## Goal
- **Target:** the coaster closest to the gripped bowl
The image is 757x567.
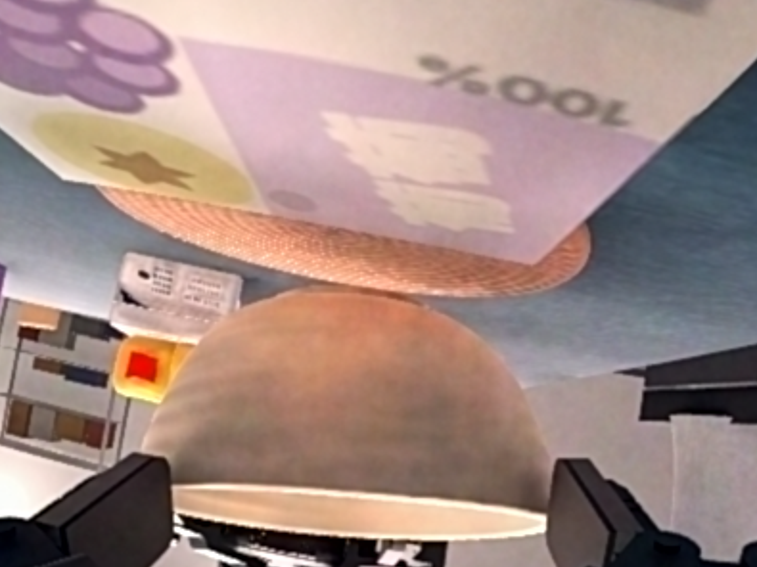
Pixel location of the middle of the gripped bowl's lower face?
(352, 322)

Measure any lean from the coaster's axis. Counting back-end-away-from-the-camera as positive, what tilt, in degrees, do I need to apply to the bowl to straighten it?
15 degrees

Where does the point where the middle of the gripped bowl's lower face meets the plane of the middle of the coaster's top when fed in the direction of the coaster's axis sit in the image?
(369, 238)

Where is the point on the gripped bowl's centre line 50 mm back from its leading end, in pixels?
(337, 493)

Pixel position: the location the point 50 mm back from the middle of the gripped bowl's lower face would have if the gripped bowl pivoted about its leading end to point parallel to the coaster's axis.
(321, 491)

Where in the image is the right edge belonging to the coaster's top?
(566, 284)

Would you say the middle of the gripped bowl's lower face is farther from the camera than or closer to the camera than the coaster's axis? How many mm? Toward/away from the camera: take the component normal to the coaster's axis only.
Hard to tell from this view: probably between 12 mm closer and 2 mm closer. I'd look again from closer, or from another side.

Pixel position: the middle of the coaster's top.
(327, 233)

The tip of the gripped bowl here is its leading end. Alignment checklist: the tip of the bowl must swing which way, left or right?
right

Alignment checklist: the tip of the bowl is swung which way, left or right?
left

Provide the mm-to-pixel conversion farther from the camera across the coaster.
0.8

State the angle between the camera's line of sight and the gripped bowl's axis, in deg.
67°
